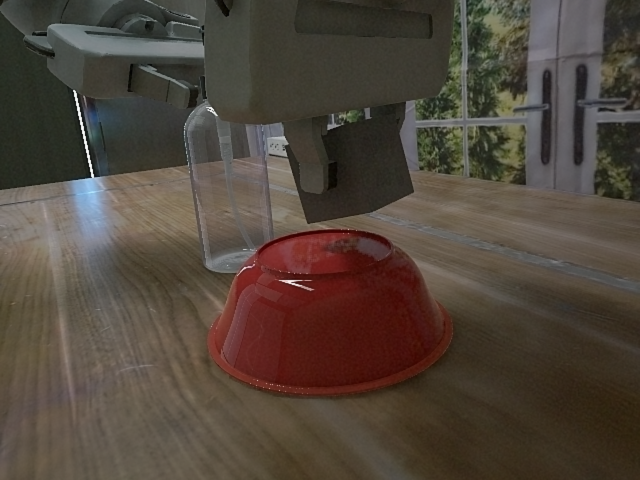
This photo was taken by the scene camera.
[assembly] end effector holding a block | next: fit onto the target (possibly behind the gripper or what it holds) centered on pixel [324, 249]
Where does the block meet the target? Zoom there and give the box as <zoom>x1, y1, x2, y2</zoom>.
<zoom>130, 80, 450, 400</zoom>
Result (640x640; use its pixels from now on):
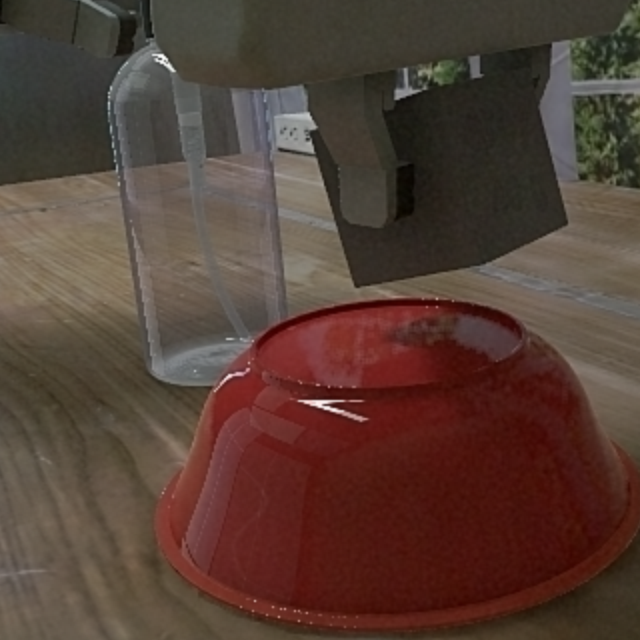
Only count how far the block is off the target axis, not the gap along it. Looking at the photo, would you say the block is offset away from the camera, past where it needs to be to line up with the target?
Yes
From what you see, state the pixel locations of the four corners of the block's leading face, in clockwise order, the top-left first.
(353, 289), (445, 249), (570, 224), (484, 265)
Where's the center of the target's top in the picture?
(388, 339)
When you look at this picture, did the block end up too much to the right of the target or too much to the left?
right
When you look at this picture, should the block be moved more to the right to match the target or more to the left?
left
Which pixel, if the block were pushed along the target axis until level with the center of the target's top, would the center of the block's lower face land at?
(465, 322)
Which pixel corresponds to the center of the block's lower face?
(462, 256)
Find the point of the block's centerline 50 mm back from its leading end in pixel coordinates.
(421, 109)
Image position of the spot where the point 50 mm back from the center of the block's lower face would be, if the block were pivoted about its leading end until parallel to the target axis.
(456, 103)
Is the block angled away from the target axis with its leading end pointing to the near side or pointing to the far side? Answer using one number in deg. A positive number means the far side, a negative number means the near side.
-8
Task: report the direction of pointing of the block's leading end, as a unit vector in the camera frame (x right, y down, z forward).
[0.28, 0.95, 0.15]
